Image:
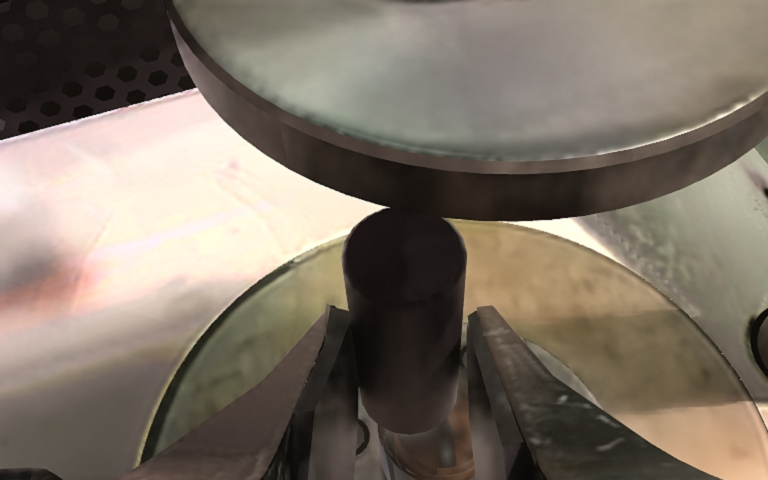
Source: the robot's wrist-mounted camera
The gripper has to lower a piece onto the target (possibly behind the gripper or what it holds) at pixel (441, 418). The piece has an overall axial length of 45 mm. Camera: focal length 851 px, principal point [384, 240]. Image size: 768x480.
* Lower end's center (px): [408, 390]
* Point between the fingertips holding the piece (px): [406, 302]
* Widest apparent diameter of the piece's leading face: 98 px
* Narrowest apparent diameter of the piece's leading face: 89 px
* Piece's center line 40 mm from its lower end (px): [404, 271]
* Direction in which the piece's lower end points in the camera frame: [0.04, 0.58, 0.81]
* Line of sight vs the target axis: 23°
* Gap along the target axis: 5.8 mm
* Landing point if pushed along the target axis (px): [409, 403]
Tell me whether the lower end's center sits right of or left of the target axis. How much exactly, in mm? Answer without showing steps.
Left, 6.2 mm
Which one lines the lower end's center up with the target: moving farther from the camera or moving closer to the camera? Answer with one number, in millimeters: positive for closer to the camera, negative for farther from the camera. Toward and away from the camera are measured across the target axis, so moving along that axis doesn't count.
+2.9
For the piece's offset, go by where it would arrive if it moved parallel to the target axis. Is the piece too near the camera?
No
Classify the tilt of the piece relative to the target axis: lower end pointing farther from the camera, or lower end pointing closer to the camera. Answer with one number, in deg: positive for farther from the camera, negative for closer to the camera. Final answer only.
0
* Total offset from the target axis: 6.8 mm
